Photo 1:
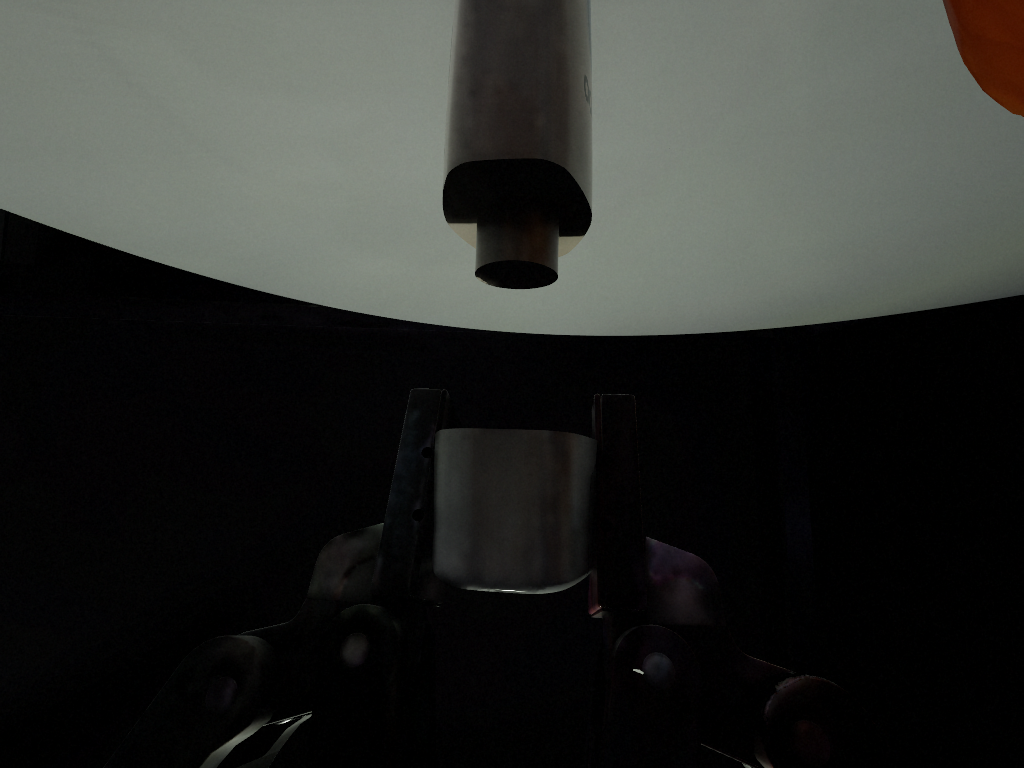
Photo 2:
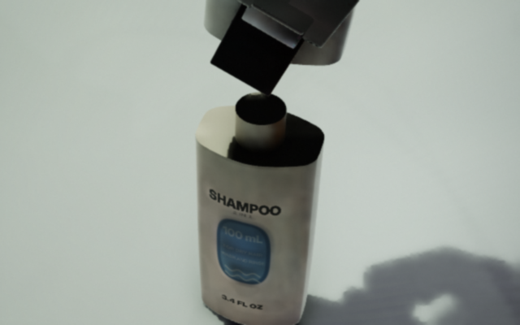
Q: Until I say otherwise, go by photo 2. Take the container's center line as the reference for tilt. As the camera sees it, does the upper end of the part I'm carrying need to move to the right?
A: No
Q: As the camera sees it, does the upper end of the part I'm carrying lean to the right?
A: Yes
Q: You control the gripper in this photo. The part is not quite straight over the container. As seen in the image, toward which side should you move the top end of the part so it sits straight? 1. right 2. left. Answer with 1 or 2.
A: 2
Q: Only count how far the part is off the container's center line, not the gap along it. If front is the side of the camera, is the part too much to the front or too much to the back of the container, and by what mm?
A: Too much to the front, 3.2 mm.
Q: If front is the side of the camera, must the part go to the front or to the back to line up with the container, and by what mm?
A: To the back, 3.2 mm.
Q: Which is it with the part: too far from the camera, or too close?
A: Too close to the camera, 3.2 mm.
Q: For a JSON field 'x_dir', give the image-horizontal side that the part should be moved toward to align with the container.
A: left
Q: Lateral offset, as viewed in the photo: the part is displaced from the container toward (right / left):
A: Right
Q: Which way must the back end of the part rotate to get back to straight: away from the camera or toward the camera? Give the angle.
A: Away from the camera, 2.0°
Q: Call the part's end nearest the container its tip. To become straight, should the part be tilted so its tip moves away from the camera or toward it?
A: It should be tilted so its tip moves toward the camera.
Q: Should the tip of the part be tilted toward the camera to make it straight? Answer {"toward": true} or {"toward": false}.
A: {"toward": true}
